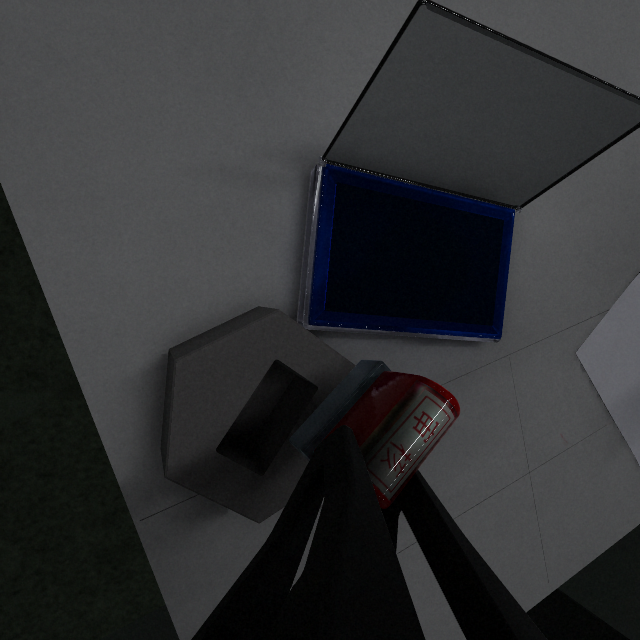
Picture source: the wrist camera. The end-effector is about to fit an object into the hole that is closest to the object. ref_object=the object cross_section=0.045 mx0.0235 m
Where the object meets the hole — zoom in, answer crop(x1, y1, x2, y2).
crop(130, 190, 490, 550)
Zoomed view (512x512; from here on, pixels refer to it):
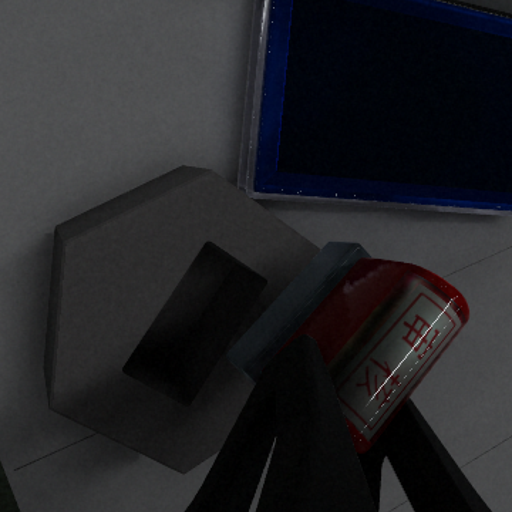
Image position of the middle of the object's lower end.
(306, 323)
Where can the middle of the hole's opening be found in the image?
(198, 323)
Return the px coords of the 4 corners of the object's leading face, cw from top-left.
(330, 239), (380, 294), (280, 412), (224, 355)
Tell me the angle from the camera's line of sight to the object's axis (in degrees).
24
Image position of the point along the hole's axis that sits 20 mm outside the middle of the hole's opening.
(218, 343)
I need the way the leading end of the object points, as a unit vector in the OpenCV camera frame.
[-0.33, 0.07, 0.94]
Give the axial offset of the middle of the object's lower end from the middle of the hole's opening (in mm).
29
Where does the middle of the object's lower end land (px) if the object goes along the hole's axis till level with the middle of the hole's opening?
(266, 299)
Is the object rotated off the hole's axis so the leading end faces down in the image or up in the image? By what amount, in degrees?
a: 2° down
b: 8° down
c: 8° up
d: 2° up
b
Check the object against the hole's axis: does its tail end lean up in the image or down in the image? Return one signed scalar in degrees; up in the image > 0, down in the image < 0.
8
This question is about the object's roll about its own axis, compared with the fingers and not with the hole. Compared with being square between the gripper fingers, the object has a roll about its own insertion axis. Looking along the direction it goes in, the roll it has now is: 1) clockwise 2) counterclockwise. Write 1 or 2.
1
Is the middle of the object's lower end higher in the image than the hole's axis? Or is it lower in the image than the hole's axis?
Higher
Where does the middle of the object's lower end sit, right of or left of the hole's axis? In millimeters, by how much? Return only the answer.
24 mm right
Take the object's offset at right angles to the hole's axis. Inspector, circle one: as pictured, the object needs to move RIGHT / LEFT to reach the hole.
Left
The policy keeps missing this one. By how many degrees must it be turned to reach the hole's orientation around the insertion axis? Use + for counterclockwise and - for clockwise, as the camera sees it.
13°
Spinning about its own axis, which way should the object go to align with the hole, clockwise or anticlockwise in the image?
It should go anticlockwise.
